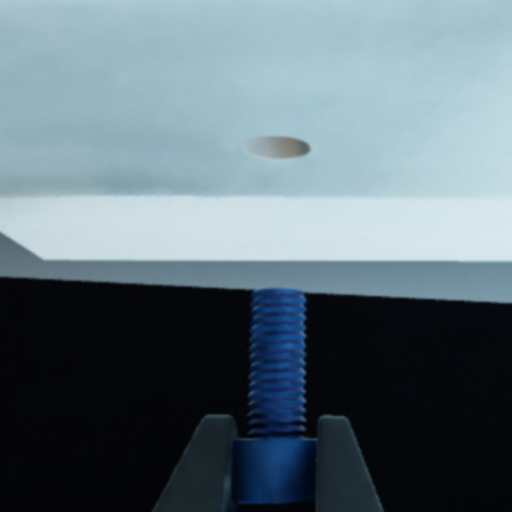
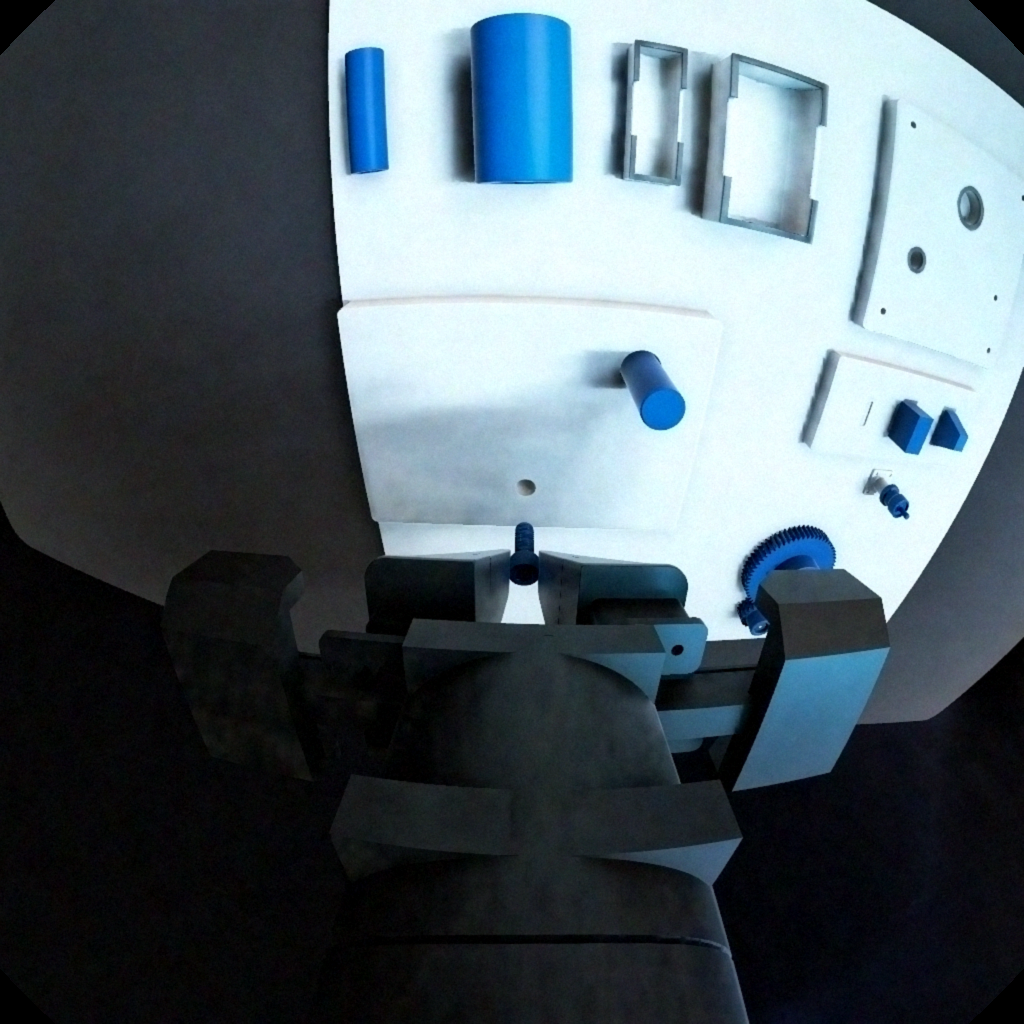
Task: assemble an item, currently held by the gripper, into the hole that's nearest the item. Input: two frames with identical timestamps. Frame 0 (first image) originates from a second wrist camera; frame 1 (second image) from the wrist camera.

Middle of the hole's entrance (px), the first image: [276, 149]
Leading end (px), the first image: [278, 293]
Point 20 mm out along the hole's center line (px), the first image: [273, 294]
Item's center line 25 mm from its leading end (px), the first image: [275, 478]
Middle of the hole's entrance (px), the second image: [525, 488]
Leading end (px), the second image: [524, 529]
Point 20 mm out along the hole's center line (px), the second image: [525, 515]
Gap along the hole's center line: 1.84 cm
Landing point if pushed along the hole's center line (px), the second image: [524, 503]
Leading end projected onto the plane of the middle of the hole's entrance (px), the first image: [280, 169]

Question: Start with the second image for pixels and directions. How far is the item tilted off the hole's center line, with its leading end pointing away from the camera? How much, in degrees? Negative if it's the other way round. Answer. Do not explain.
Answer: 1

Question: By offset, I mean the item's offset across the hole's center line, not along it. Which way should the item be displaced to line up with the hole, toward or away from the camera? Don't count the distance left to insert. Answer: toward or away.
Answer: toward

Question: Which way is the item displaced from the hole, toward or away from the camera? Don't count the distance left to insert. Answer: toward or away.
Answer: away

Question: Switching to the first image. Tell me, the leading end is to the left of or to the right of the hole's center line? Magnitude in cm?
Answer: Right, 0.06 cm
